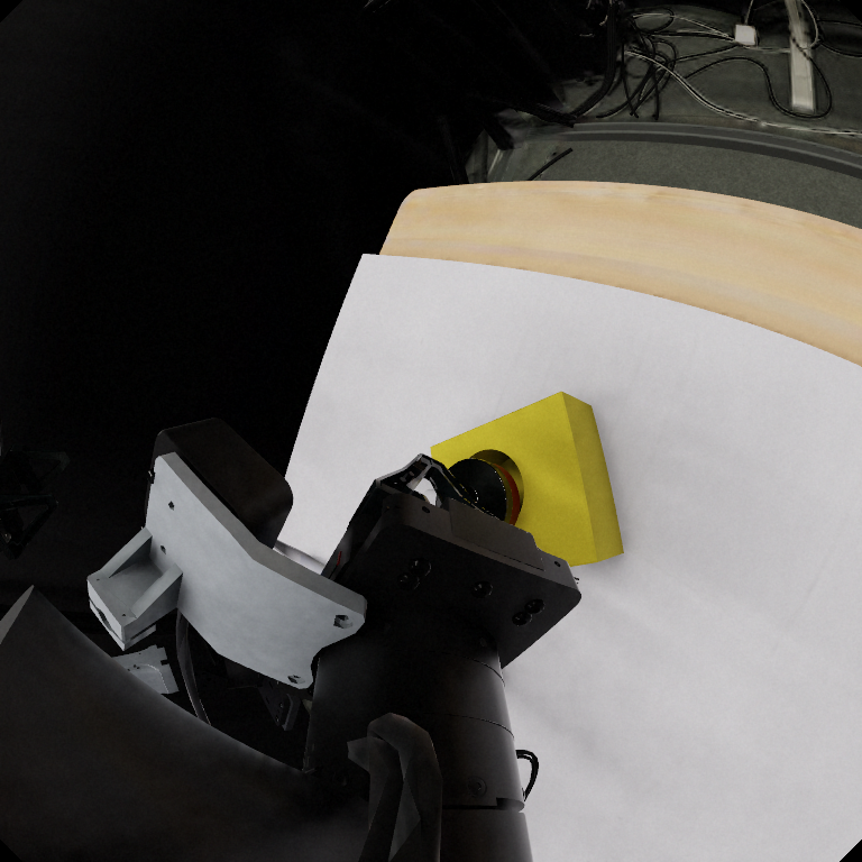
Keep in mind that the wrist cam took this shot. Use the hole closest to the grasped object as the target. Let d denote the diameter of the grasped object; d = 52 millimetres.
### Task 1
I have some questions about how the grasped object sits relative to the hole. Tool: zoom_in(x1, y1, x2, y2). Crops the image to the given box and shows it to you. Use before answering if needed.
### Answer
zoom_in(370, 380, 580, 590)
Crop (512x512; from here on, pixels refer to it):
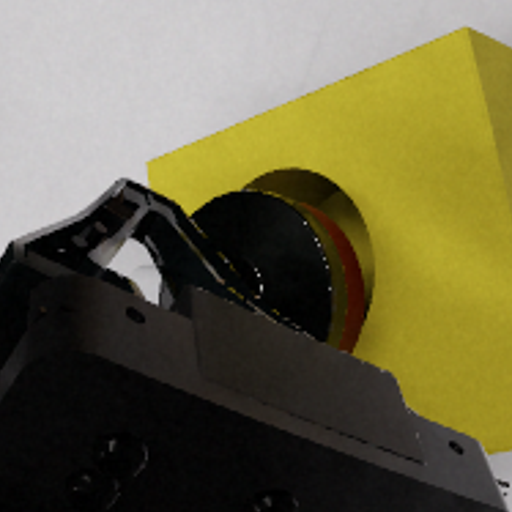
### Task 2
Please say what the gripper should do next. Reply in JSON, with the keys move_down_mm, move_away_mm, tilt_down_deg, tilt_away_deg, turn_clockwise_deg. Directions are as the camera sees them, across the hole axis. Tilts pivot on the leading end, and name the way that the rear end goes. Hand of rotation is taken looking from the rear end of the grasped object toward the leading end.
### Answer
{"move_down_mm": -6.5, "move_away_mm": -0.4, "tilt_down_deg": -1, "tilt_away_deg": 1, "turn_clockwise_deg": 0}
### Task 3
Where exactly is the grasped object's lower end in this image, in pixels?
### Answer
[279, 300]
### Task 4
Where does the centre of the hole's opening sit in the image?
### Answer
[284, 274]
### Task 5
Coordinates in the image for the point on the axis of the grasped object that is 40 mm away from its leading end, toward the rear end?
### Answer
[169, 300]
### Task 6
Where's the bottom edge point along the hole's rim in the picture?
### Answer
[279, 381]
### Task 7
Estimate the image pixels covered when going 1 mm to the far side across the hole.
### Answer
3.2
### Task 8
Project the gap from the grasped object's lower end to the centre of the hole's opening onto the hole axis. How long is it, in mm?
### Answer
1 mm
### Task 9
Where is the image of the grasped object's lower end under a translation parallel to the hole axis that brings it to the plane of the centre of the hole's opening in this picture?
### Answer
[281, 300]
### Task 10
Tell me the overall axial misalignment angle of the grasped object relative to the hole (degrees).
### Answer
1 degree
